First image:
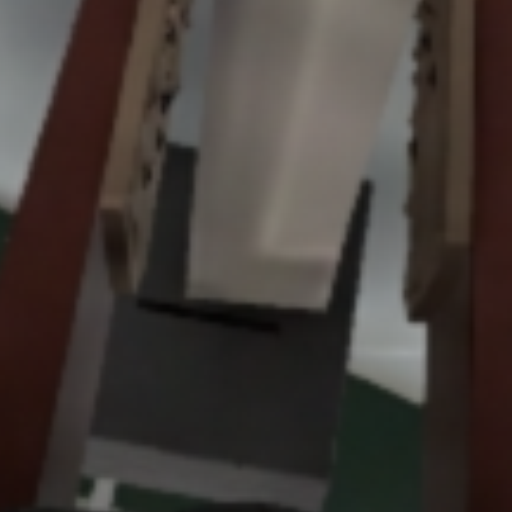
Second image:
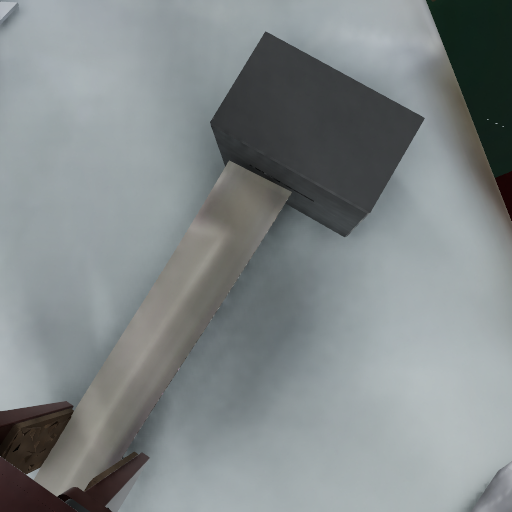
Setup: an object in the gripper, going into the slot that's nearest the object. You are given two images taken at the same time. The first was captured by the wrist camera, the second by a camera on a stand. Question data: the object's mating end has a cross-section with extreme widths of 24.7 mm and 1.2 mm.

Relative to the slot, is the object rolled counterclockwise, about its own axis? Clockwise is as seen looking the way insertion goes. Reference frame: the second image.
Yes
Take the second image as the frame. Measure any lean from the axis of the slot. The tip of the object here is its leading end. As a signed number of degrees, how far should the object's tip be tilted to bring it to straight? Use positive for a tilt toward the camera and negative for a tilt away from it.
-2°
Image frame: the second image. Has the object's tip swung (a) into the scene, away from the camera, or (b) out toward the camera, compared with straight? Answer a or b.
b
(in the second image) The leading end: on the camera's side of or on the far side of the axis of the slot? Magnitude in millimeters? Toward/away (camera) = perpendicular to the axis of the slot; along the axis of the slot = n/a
Far side, 5 mm
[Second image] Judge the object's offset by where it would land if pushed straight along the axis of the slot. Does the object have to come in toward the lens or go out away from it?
in
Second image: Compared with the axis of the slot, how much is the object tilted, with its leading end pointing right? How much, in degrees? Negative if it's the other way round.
0
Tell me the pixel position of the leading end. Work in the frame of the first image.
(256, 301)
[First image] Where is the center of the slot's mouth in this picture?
(207, 316)
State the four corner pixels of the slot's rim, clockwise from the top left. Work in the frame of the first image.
(138, 298), (279, 324), (277, 334), (135, 308)
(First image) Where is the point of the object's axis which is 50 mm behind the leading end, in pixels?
(272, 181)
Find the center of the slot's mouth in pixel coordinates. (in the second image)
(281, 182)
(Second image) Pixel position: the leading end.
(261, 174)
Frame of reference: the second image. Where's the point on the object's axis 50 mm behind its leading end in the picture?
(186, 298)
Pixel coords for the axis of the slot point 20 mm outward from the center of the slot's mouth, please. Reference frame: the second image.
(251, 233)
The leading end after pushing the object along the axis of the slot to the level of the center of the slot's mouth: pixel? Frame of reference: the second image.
(261, 174)
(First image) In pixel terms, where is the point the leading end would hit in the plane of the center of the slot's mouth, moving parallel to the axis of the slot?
(256, 302)
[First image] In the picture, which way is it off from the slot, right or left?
right
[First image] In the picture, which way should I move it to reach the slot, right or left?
left
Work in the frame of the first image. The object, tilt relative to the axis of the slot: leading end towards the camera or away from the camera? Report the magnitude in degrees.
Towards, 2 degrees
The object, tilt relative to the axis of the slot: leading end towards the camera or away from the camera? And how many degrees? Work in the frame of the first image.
Towards, 2 degrees
